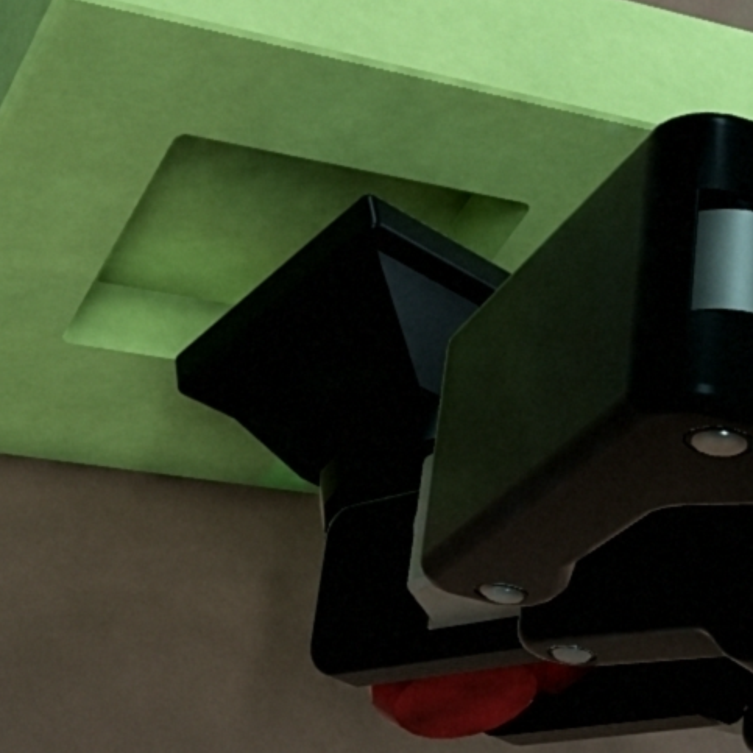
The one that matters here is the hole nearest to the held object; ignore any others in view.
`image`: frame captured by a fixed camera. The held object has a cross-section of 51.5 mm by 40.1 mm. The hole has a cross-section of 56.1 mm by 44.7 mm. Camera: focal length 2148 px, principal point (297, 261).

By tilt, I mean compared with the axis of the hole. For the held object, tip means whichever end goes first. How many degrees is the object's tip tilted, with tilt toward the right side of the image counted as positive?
2°
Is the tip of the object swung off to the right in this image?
Yes.
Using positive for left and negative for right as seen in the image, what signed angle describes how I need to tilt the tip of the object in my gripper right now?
2°
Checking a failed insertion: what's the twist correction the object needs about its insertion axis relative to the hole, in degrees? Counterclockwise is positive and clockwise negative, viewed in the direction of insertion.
17°
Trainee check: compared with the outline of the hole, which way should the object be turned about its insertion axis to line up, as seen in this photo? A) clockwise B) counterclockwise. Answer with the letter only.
B
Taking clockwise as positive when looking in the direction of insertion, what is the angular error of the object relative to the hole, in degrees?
17°
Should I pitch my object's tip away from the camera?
No.
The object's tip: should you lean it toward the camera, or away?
toward
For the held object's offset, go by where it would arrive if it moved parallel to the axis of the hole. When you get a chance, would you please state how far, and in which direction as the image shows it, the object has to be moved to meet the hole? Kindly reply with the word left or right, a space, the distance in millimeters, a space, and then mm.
left 12.2 mm
